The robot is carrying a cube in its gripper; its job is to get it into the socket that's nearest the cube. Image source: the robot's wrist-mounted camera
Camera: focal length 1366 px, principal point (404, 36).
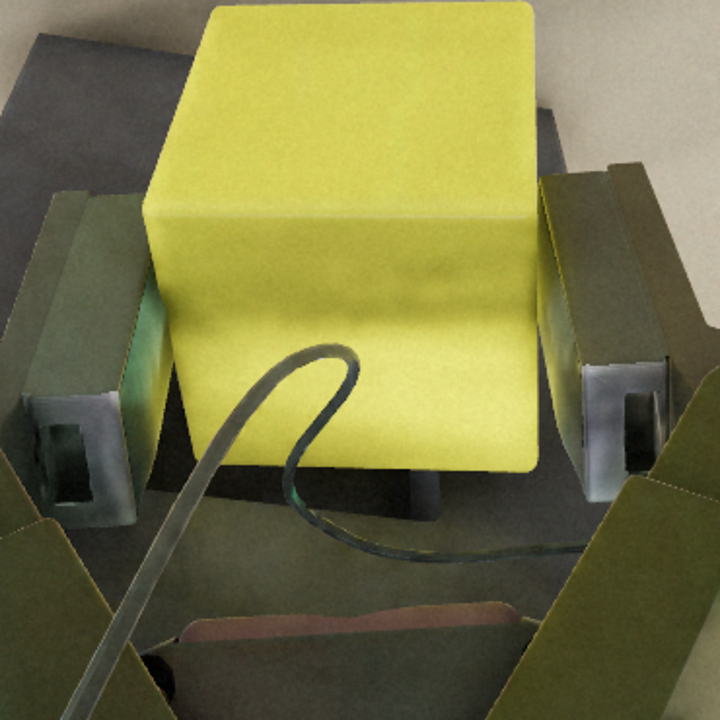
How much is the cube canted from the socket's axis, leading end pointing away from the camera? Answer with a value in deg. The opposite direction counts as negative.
8
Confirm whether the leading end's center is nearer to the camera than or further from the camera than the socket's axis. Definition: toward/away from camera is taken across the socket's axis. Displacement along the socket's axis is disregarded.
Further
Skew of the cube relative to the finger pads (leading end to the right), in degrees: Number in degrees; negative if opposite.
1
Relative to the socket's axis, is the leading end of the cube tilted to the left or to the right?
Right
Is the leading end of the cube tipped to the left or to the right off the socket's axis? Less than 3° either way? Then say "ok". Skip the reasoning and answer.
Right
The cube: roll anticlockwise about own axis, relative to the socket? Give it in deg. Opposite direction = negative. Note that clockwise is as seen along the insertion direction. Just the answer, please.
-5
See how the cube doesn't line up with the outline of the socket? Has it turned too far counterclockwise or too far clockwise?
clockwise
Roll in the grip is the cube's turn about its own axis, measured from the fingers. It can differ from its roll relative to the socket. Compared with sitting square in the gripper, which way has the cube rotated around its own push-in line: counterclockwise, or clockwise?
It has rotated clockwise, by 6 degrees.
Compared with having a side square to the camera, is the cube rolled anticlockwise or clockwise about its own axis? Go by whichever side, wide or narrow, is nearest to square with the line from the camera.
Clockwise
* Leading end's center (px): (378, 347)
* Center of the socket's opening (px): (268, 375)
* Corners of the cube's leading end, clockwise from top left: (250, 242), (534, 242), (537, 477), (194, 471)
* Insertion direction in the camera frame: [-0.18, 0.88, 0.45]
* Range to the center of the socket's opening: 22.4 cm
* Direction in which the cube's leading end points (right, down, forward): [0.06, 0.83, 0.55]
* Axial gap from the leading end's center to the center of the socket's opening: 8.0 mm
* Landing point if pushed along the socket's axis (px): (369, 386)
